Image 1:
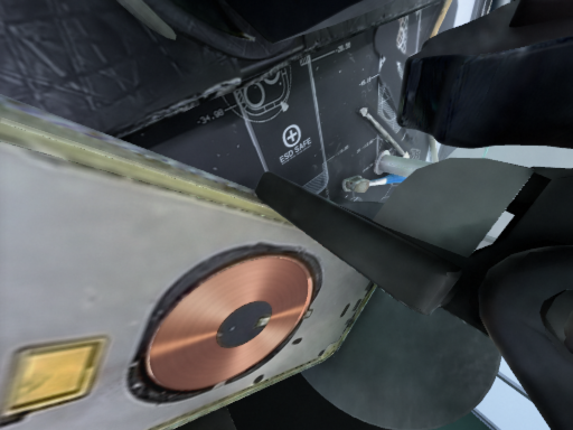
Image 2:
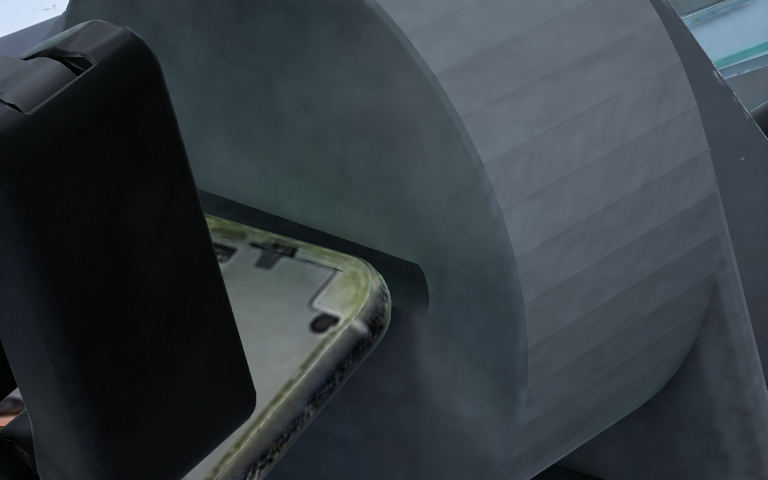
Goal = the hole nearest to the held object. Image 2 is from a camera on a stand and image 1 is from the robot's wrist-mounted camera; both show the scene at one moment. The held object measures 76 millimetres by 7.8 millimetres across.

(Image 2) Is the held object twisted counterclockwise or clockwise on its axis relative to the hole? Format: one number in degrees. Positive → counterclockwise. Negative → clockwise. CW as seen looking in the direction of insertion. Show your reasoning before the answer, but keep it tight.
Across its leading end, its midline runs from (243, 218) to (257, 248)
Matched to the hole, that would run from (242, 218) to (257, 249)
So it's rolled about 1° clockwise
So: -1

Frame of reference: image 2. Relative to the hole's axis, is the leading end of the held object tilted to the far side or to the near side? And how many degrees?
6 degrees to the near side

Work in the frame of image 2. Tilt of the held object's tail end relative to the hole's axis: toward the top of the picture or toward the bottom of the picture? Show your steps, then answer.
Leading end at (250, 233)
10 mm back along its center line: (214, 271)
If it were straight, that would be at (206, 255)
The difference has a component of 18.3 px toward the bottom of the picture
At about 5.85 px/mm, that's 18.3 / 5.85 = 3.1 mm
Its tail end leans asin(3.1 / 10) = 18° that way, so its leading end points toward the top of the picture
So: down

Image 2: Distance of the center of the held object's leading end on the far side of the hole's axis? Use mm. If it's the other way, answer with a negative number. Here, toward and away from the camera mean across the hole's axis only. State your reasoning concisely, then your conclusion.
Image 2: leading end at (250, 233), hole at (268, 237)
Image 1: leading end at (359, 301), hole at (356, 300)
Let g be the gap along the axis, d the offset away from image 2's camera, and s the offset downward in image 2
s ≈ -1.9 mm
In image 2 it looks 2.6 mm out along the axis: 0.82 g + 0.57 d = 2.6
In image 1 it looks -0.8 mm out along the axis: 0.27 g - 0.79 d + 0.55 s = -0.8
Solving: g = 2.7 mm, d = 0.6 mm
So: 0.6
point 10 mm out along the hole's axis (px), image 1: (353, 304)
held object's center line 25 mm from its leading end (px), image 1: (334, 304)
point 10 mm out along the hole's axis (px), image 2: (225, 258)
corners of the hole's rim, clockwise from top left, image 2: (124, 163), (425, 266), (431, 320), (133, 211)
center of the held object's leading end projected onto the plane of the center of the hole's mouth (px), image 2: (261, 227)
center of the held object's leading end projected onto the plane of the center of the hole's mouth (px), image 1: (360, 300)

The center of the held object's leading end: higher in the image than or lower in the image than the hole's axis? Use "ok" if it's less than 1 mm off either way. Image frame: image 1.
ok

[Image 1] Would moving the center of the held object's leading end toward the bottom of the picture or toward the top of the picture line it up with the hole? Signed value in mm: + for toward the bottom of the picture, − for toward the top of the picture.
0.5
